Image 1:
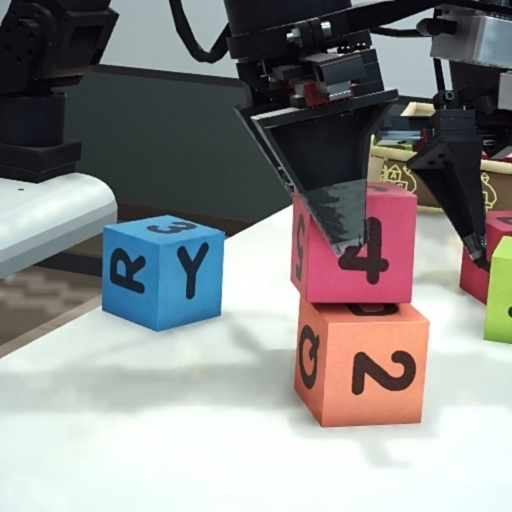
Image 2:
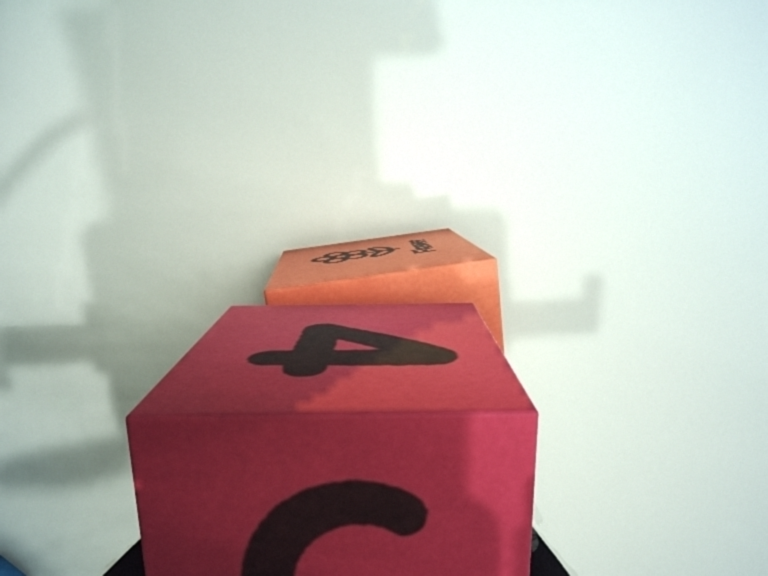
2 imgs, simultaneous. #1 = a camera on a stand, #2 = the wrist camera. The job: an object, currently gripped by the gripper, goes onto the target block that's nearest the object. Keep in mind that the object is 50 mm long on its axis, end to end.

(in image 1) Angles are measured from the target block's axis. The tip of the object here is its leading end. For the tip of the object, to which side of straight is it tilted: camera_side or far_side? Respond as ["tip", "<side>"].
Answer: ["tip", "camera_side"]
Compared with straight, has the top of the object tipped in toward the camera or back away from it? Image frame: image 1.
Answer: It has tipped 5 degrees back away from the camera.
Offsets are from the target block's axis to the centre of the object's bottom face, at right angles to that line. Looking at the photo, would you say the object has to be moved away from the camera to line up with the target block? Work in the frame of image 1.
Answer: No
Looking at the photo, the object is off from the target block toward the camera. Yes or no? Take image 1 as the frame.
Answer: No
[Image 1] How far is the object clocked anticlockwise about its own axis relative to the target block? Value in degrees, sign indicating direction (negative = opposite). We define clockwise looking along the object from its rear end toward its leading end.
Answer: -6
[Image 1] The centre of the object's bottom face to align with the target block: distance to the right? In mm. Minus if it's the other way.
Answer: +7
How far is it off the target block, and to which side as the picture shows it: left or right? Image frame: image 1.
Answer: 7 mm to the left
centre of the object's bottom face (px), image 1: (348, 291)
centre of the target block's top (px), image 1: (363, 305)
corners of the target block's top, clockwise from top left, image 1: (299, 291), (395, 289), (431, 321), (328, 323)
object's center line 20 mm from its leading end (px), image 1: (350, 250)
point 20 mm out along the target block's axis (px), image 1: (366, 265)
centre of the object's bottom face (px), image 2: (354, 414)
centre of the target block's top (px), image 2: (395, 381)
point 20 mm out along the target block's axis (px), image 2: (407, 422)
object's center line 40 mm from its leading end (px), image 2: (343, 537)
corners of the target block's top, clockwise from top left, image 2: (261, 290), (498, 256), (514, 463), (299, 498)
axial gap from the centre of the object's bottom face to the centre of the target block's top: 4 mm
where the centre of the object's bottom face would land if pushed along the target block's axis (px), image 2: (354, 407)
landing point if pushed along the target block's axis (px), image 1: (348, 299)
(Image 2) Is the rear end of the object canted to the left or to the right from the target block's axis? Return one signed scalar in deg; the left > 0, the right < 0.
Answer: +5
